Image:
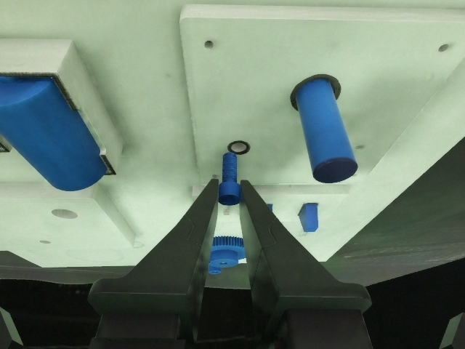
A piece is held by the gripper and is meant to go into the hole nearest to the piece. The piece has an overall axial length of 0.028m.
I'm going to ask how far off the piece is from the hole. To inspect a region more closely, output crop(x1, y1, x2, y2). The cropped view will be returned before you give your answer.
crop(190, 90, 290, 190)
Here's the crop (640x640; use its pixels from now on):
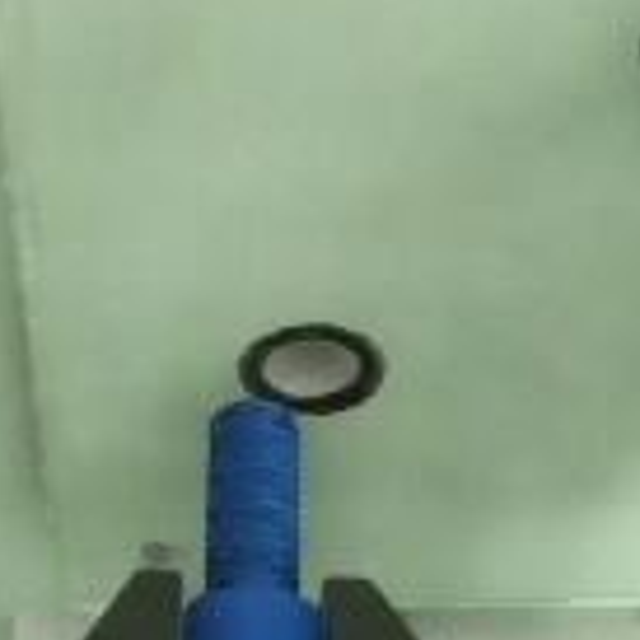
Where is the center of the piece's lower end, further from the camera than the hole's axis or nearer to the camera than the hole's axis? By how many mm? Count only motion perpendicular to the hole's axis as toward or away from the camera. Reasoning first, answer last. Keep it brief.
Leading end at x=254, y=426, hole at x=311, y=372
Gap along the axis ≈ 2.7 mm
Pushed straight in, it lands at x=253, y=401
Its miss has a component of 27.4 px further from the camera
Scale that way ≈ 7.04 px/mm
Offset = 27.4 / 7.04 = 3.9 mm
So: Further, 3.9 mm
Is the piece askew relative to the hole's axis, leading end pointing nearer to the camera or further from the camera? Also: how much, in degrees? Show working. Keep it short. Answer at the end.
If it were straight, the piece would be seen about 53° from end-on
It's seen about 53° from end-on
Its rear end leans 53 - 53 = 0°
So: 0 degrees
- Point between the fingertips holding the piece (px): x=266, y=599
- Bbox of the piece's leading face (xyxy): [208, 399, 299, 453]
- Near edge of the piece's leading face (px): x=252, y=398
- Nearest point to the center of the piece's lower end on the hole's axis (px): x=312, y=397
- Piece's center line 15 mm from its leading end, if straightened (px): x=258, y=572
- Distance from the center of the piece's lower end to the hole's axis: 6.5 mm
